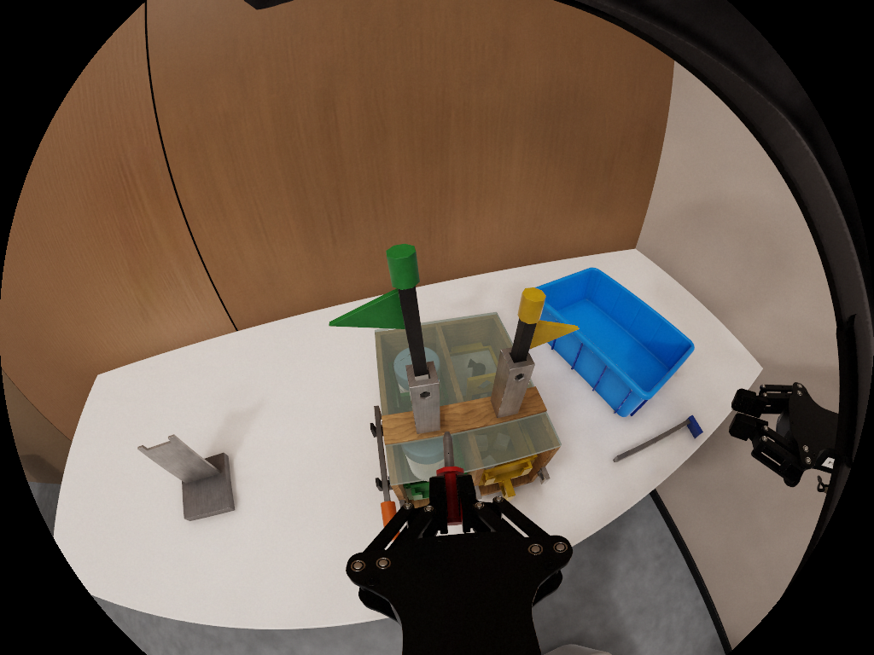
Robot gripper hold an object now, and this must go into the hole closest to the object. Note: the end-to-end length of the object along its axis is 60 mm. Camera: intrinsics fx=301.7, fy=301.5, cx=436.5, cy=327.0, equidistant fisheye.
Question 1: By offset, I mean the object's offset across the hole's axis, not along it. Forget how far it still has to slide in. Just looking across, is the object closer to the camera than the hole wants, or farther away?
farther away
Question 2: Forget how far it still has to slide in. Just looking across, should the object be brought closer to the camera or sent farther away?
closer
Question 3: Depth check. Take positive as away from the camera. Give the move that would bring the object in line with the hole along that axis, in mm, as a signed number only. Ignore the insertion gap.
-2.6
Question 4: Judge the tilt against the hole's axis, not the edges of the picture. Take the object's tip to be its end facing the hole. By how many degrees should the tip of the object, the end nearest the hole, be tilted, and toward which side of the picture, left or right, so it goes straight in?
9° to the left
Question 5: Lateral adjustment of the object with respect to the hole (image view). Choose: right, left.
Left
